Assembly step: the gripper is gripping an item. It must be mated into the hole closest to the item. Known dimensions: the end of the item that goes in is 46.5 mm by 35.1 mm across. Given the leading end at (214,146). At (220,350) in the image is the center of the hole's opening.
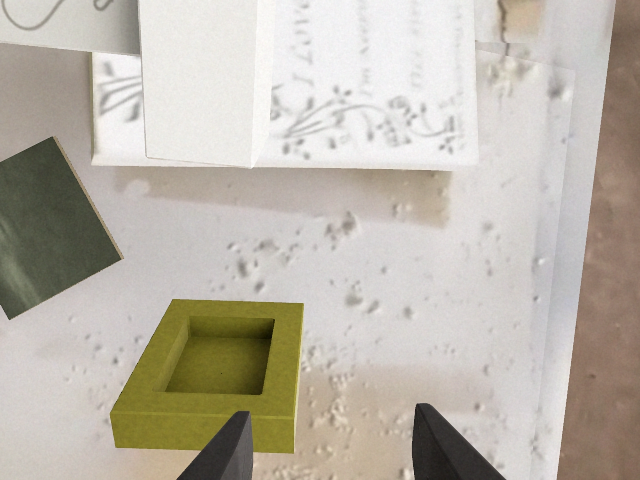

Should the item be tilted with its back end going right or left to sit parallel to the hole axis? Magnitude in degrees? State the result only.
4 deg left

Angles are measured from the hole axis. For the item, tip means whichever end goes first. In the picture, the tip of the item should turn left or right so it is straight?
right

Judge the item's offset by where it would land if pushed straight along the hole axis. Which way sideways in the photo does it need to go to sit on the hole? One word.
left

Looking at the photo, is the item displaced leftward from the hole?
No

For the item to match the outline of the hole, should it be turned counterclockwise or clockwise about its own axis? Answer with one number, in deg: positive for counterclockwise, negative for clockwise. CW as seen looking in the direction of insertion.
0

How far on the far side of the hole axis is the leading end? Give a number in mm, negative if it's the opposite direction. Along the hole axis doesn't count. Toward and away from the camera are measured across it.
7.5

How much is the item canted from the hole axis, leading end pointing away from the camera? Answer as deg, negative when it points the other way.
2

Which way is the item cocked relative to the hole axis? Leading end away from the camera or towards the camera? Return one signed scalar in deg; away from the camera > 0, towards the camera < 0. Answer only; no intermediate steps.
2

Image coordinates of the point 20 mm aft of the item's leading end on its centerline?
(214,89)

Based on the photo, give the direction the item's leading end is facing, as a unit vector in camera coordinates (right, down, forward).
[-0.10, 0.90, 0.42]

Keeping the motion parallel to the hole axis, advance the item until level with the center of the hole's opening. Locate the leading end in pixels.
(224,340)
